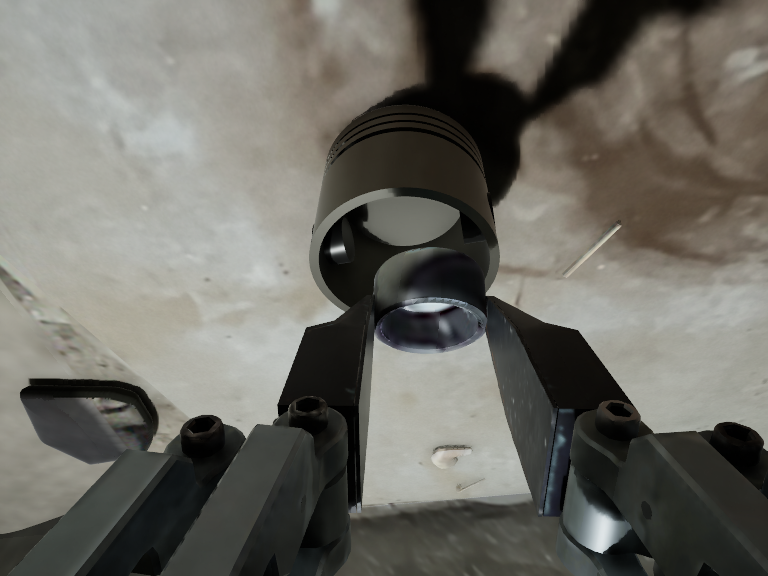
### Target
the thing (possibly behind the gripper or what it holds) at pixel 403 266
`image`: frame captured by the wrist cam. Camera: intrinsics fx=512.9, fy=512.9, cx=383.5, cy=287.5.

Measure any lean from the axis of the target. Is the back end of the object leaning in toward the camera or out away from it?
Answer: away
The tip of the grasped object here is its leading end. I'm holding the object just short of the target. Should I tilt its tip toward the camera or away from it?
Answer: Away from the camera.
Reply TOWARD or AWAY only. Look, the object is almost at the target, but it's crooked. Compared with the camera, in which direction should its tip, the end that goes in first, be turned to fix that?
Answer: AWAY
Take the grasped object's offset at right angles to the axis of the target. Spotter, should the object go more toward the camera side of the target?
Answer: No
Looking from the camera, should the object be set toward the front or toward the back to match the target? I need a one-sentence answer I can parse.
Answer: It should be set toward the back.
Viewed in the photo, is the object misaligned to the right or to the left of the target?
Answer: Right
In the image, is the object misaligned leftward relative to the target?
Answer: No
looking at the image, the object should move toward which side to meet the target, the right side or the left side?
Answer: the left side
